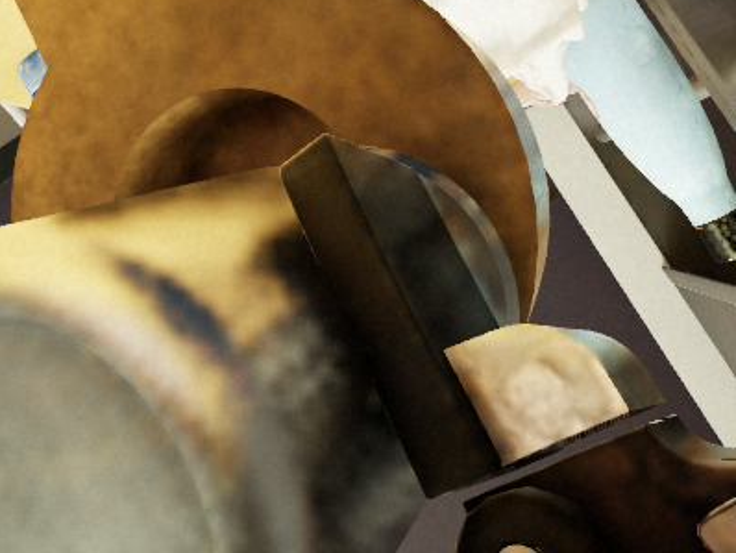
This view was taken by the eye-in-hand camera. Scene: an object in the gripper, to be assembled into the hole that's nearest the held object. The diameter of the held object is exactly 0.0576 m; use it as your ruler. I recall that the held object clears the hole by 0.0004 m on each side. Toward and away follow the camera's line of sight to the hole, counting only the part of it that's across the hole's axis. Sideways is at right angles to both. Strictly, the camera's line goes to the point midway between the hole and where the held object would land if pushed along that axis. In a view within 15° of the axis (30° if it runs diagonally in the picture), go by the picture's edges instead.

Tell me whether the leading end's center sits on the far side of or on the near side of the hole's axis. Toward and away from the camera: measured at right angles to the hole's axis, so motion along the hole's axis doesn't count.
near side

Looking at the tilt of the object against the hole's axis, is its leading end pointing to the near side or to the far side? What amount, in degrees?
near side, 4.3°

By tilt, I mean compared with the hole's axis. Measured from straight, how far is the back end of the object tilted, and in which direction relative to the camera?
4.3°, away from the camera

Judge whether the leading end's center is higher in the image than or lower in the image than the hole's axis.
lower

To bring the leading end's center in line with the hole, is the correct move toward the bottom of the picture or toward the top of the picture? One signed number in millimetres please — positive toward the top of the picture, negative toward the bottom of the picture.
21

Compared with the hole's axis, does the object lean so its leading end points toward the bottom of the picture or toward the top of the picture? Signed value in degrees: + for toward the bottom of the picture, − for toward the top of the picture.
-0.1
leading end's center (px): (356, 302)
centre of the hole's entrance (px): (234, 234)
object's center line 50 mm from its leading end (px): (219, 395)
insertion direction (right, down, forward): [0.39, -0.08, 0.92]
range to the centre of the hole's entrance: 15.3 cm
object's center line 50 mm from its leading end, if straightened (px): (242, 385)
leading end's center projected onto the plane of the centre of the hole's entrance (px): (361, 298)
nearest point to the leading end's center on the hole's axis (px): (227, 237)
